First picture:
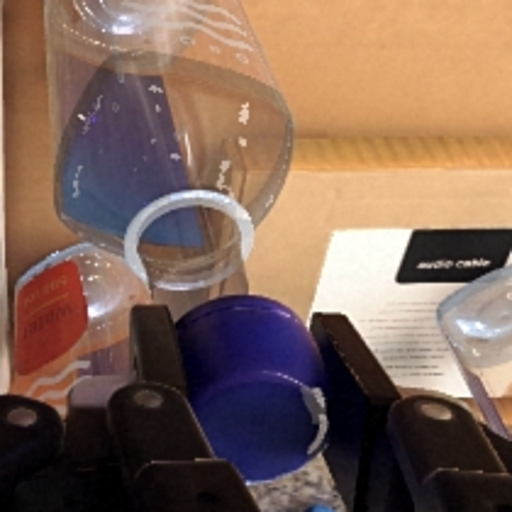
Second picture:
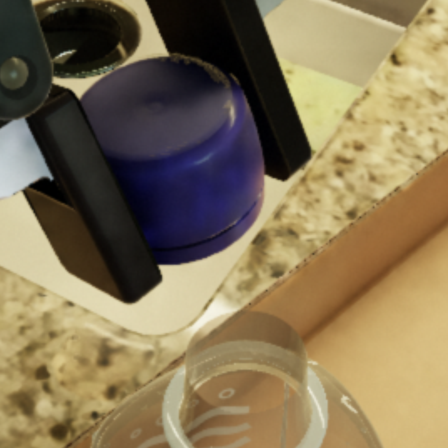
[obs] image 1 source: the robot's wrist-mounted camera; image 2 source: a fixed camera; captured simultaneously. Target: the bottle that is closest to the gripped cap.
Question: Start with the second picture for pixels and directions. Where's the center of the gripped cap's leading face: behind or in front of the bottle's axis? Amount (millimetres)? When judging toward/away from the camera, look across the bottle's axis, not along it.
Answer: 12 mm behind

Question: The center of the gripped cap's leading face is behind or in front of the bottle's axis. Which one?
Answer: Behind

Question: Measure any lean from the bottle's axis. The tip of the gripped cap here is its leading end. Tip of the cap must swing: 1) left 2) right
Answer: 1

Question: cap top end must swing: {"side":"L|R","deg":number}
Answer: {"side":"R","deg":8}

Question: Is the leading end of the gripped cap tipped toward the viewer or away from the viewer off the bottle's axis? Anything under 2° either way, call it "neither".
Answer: Toward

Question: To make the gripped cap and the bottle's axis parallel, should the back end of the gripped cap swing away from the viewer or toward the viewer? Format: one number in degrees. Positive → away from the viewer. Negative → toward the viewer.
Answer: -4
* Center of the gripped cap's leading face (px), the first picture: (235, 352)
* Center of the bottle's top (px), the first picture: (200, 295)
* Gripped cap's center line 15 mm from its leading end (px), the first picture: (248, 406)
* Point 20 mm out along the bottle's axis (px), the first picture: (215, 359)
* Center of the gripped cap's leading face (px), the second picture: (180, 202)
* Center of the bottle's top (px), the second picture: (246, 360)
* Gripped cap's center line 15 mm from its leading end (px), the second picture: (163, 138)
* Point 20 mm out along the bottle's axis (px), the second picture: (247, 297)
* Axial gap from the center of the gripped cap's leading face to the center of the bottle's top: 32 mm
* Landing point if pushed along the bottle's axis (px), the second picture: (186, 310)
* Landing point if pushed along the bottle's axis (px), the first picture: (207, 244)
